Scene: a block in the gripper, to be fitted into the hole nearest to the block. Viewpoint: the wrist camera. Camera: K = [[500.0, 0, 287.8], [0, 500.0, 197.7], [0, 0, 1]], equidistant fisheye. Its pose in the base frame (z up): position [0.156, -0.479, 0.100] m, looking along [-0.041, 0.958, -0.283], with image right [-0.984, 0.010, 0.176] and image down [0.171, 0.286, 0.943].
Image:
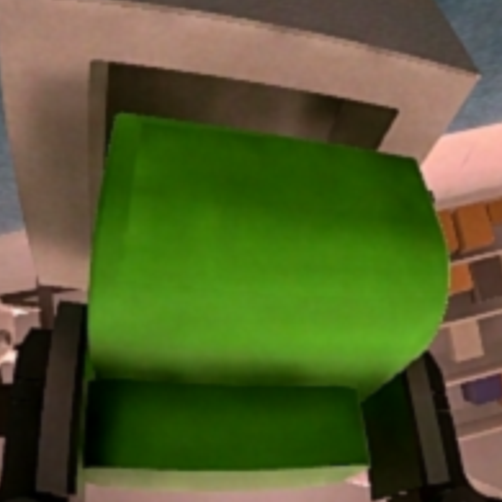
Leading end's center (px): x=241, y=233
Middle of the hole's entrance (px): x=221, y=189
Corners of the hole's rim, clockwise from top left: x=89, y=58, x=400, y=109, x=305, y=270, x=91, y=251
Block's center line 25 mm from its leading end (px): x=247, y=330
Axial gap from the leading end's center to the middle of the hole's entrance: 10 mm
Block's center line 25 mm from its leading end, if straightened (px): x=246, y=331
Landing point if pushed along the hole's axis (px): x=240, y=199

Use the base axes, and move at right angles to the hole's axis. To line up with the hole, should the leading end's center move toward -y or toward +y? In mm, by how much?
4 mm -y

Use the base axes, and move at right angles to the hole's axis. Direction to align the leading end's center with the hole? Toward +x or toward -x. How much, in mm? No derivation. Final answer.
4 mm +x

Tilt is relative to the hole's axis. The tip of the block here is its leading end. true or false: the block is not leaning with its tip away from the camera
false

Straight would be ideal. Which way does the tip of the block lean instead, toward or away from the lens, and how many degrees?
Away from the lens, 2°

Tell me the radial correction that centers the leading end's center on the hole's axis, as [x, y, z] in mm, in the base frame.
[3.8, -3.9, -1.9]

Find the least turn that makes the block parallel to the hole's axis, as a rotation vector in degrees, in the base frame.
[-2, 1, 0]

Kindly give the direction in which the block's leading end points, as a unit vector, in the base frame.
[-0.06, 0.40, -0.91]

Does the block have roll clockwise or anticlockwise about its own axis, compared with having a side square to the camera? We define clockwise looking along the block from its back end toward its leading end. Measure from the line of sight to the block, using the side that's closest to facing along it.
Clockwise

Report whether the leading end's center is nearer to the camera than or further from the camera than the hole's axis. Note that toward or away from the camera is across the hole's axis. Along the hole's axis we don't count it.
Further

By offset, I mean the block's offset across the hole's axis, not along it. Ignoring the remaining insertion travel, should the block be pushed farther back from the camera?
No.
